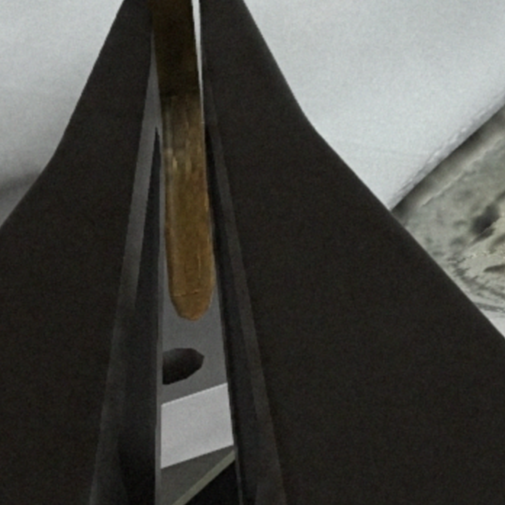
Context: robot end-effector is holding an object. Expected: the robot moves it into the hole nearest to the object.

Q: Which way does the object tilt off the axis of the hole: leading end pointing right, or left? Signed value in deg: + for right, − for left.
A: -5

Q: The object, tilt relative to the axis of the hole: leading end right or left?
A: left

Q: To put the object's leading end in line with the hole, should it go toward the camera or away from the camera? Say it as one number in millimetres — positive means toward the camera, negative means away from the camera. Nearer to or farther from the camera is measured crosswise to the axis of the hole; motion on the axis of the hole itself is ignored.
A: -3

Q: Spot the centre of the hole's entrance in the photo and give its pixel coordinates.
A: (172, 366)

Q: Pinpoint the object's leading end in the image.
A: (194, 316)

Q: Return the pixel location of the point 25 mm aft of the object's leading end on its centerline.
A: (187, 236)

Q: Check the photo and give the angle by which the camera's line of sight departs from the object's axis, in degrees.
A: 30

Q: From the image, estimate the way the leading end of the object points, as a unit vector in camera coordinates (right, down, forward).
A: [0.08, 0.53, 0.84]

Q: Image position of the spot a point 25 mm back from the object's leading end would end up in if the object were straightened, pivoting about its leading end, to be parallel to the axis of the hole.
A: (172, 238)

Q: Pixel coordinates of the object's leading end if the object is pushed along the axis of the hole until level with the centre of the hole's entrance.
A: (208, 370)
